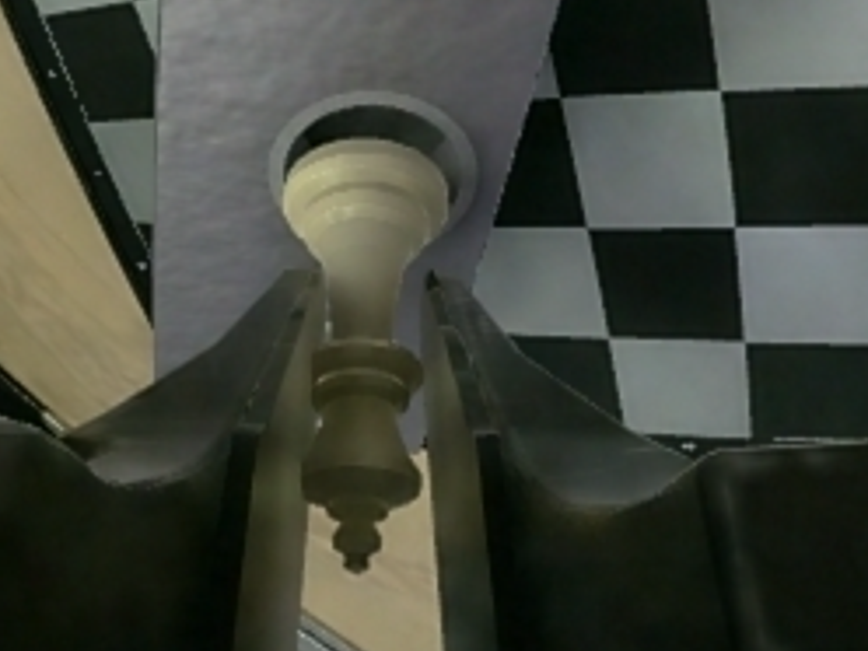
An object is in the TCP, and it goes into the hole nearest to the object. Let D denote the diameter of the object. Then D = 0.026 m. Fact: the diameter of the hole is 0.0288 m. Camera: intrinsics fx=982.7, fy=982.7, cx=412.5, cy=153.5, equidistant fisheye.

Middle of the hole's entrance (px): (372, 177)
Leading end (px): (366, 192)
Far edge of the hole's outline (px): (370, 243)
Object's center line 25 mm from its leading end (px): (362, 327)
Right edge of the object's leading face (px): (447, 194)
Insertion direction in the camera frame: [-0.01, -0.61, 0.79]
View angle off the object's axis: 51 deg
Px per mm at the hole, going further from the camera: 4.8
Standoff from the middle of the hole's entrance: 3.4 mm
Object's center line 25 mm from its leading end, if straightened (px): (361, 307)
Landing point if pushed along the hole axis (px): (366, 178)
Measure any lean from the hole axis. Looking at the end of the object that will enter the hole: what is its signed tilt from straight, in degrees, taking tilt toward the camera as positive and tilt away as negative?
10°
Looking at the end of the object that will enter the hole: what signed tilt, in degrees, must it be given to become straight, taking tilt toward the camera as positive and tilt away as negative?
-10°
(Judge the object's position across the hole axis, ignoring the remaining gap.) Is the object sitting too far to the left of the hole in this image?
Yes
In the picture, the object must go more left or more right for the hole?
More right
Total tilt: 10 deg
